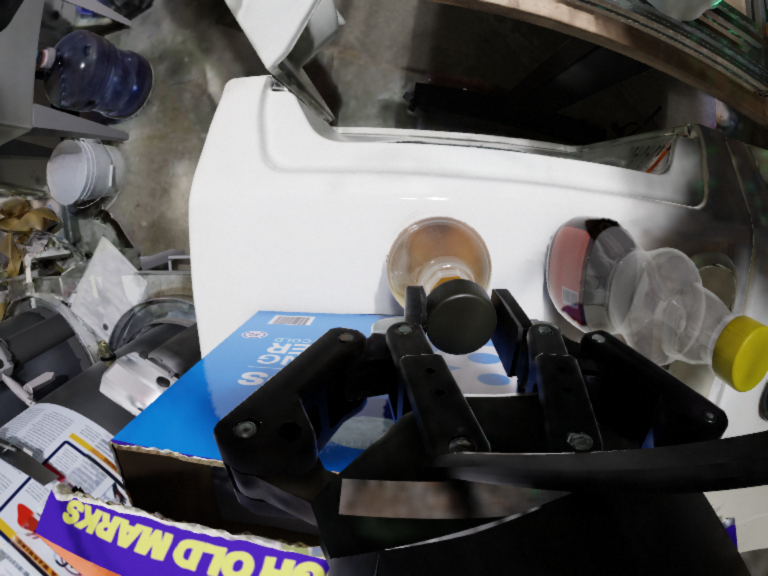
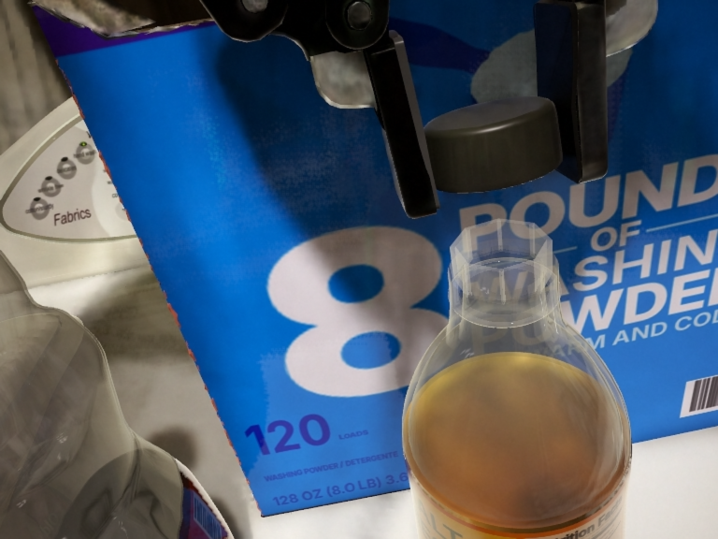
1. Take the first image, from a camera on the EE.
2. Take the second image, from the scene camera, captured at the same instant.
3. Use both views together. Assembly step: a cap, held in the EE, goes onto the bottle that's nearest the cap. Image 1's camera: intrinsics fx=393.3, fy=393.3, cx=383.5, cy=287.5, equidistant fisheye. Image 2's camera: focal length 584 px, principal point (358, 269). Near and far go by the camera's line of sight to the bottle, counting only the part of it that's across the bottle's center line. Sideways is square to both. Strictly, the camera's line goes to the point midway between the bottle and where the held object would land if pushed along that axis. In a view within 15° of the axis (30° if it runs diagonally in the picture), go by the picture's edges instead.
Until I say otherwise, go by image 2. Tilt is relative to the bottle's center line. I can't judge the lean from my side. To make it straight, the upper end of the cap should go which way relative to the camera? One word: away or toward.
toward
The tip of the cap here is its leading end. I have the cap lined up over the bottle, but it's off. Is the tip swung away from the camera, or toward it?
Toward the camera.
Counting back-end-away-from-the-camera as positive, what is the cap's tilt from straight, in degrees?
10 degrees
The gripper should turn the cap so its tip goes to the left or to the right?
So the tip goes to the left.
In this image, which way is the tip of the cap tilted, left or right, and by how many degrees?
Right, 5 degrees
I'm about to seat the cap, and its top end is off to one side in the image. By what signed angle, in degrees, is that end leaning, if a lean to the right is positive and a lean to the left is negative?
-5°
